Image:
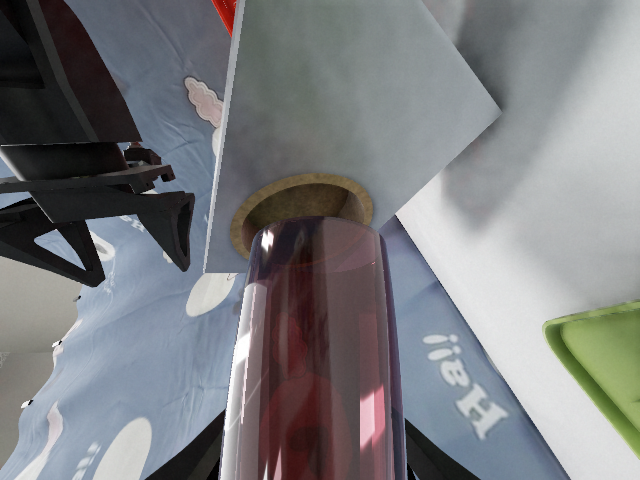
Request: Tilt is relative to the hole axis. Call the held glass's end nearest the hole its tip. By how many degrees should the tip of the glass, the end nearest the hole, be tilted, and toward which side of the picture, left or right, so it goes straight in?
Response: 17° to the left

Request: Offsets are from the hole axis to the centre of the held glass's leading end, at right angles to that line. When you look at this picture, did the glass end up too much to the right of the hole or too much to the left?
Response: right

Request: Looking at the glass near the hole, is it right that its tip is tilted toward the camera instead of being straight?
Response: Yes

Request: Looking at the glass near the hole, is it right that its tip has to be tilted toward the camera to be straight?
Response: No
